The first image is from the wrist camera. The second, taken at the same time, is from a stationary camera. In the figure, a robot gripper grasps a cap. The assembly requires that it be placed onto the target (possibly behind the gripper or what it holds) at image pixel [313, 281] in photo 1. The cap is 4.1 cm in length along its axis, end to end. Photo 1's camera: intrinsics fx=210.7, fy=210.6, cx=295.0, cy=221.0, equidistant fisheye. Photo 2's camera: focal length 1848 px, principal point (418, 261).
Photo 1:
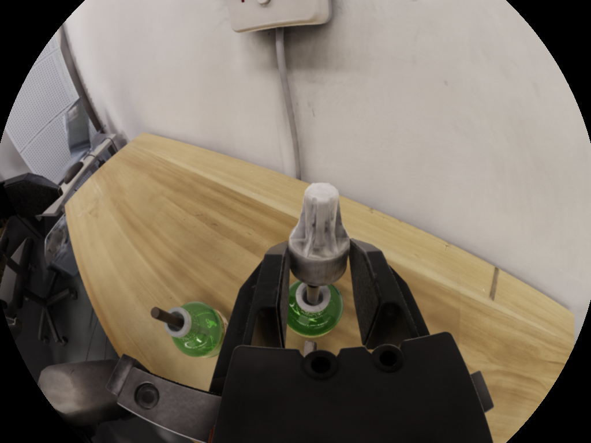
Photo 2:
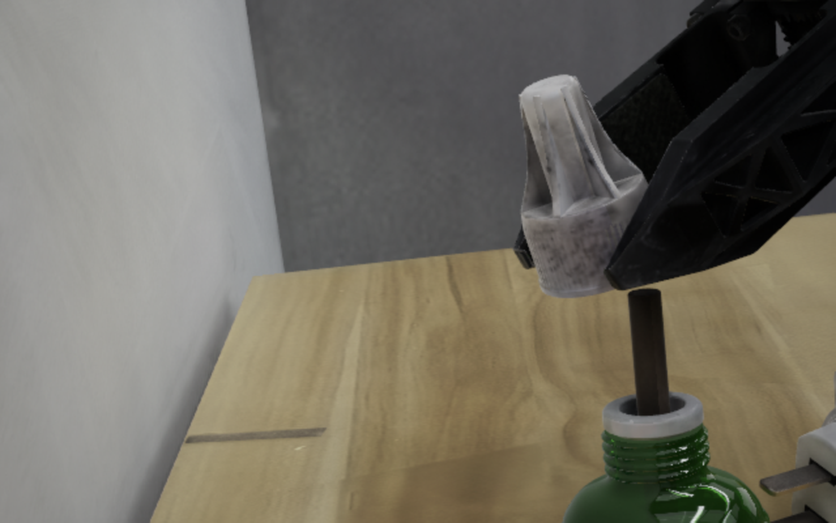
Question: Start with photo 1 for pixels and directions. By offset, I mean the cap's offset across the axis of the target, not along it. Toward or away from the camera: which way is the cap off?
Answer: Away from the camera

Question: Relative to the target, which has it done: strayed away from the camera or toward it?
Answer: away

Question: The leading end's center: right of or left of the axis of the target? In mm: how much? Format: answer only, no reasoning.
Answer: Right, 1.5 mm

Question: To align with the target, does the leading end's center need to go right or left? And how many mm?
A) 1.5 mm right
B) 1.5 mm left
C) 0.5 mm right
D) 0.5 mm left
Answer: B

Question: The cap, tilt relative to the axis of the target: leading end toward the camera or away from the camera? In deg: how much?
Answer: Toward, 14 degrees
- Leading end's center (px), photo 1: (318, 262)
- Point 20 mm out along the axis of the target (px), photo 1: (314, 264)
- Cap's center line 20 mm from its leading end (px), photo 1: (319, 232)
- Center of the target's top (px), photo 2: (644, 291)
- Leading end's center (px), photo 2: (605, 267)
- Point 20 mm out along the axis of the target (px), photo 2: (635, 197)
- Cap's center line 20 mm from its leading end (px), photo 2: (577, 179)
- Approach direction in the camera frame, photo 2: [0.11, 0.97, 0.21]
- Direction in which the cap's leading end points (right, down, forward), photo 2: [0.32, 0.90, 0.30]
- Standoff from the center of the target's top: 6.4 mm
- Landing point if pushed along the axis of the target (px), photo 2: (608, 297)
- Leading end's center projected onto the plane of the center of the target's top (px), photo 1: (317, 267)

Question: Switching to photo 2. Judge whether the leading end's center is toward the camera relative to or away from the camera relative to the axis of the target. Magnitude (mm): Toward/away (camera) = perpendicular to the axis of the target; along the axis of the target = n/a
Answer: Toward, 2.5 mm

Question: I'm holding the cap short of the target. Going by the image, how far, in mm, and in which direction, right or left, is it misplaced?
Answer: 7.5 mm, left
